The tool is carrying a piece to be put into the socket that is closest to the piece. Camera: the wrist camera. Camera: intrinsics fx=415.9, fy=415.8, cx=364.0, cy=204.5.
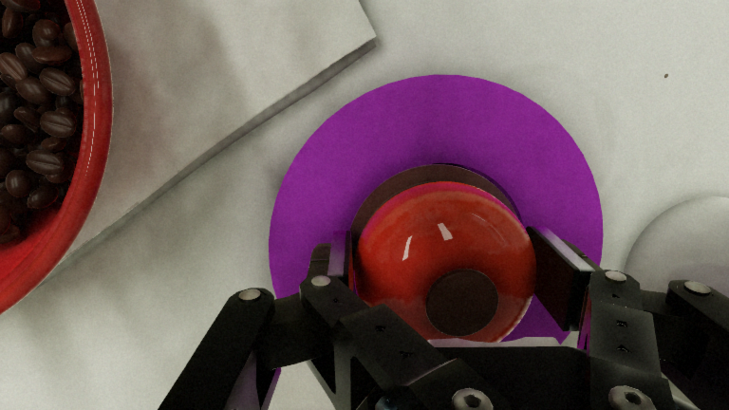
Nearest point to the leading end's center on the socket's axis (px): (444, 253)
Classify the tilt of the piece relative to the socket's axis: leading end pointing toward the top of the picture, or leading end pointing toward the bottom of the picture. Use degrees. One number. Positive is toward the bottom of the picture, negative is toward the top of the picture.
-6.2
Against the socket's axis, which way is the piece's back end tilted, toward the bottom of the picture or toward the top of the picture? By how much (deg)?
6.2° down
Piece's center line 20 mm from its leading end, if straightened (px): (446, 265)
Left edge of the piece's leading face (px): (344, 251)
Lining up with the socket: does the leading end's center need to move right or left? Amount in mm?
4.8 mm right
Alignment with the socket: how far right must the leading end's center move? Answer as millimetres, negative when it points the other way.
+4.8
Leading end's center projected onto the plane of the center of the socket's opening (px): (430, 248)
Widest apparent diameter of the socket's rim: 173 px
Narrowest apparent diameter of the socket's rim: 165 px
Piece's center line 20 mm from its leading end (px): (443, 270)
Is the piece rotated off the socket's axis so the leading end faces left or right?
Right
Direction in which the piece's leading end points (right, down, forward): [-0.04, -0.26, 0.97]
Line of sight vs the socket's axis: 21.2°
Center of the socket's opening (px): (441, 250)
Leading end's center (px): (432, 250)
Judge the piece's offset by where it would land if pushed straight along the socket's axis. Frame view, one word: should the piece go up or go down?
down
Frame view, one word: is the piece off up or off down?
up
